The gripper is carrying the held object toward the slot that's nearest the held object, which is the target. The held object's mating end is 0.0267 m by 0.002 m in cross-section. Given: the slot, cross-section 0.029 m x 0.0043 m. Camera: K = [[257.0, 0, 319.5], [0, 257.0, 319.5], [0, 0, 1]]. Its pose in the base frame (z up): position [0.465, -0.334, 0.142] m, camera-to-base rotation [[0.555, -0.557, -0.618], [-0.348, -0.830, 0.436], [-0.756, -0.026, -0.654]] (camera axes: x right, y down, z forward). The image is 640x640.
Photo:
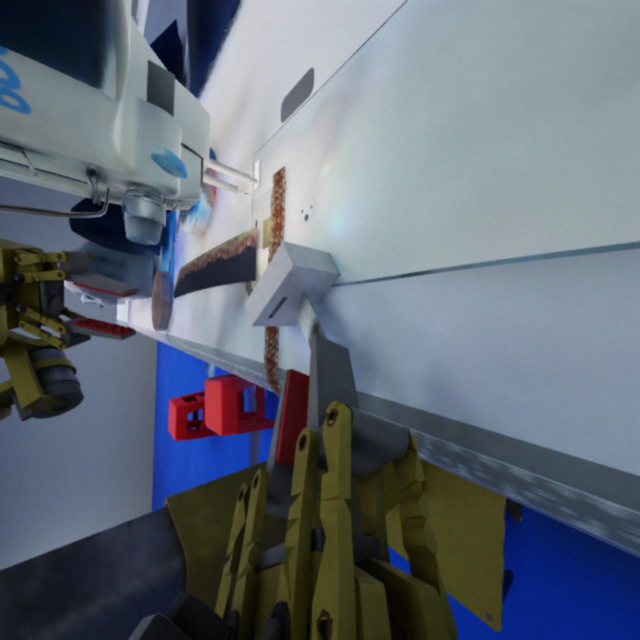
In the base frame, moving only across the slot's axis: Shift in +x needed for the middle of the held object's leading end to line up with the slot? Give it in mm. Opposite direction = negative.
-12.3
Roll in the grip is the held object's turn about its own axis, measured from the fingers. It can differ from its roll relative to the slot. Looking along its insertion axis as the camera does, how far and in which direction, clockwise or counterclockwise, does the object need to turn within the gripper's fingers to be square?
It needs to turn 16° clockwise in the fingers.
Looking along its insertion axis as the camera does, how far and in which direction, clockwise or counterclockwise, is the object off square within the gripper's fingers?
It's 16° counterclockwise off square in the fingers.
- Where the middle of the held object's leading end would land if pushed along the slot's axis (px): [298, 300]
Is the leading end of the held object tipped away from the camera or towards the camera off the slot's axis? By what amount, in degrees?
Away, 14°
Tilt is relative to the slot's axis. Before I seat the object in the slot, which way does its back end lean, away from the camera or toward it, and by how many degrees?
Toward the camera, by 14 degrees.
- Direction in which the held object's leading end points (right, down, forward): [-0.30, -0.71, 0.64]
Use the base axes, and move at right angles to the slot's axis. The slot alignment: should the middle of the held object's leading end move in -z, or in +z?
+z
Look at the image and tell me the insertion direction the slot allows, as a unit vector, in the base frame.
[0.00, 1.00, 0.00]
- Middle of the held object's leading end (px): [299, 304]
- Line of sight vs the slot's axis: 58°
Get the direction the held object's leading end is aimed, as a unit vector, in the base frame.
[-0.17, 0.97, -0.17]
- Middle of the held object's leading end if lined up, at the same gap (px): [278, 312]
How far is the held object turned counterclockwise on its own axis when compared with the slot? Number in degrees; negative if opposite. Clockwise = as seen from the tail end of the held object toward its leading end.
14
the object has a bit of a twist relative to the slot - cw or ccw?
ccw
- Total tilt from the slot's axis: 14°
